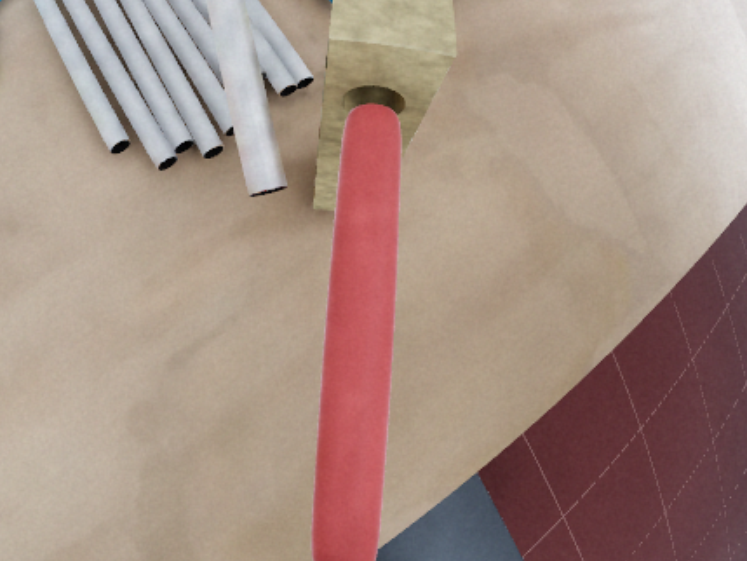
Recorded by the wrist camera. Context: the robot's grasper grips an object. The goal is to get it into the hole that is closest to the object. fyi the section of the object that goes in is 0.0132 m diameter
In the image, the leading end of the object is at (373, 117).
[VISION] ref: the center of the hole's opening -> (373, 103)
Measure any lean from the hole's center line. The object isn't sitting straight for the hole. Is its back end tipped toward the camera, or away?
Toward
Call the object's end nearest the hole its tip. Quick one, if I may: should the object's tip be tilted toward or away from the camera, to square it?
Toward
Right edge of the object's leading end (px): (399, 118)
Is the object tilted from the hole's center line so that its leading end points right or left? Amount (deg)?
1 deg right
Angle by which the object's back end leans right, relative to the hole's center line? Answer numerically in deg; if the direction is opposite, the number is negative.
-1
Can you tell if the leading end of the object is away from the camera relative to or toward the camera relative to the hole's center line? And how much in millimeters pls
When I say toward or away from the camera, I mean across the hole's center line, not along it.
5 mm toward
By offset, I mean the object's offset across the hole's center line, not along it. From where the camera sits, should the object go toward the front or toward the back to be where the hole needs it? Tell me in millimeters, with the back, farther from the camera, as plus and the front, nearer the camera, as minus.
+5 mm
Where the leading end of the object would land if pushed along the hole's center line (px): (374, 91)
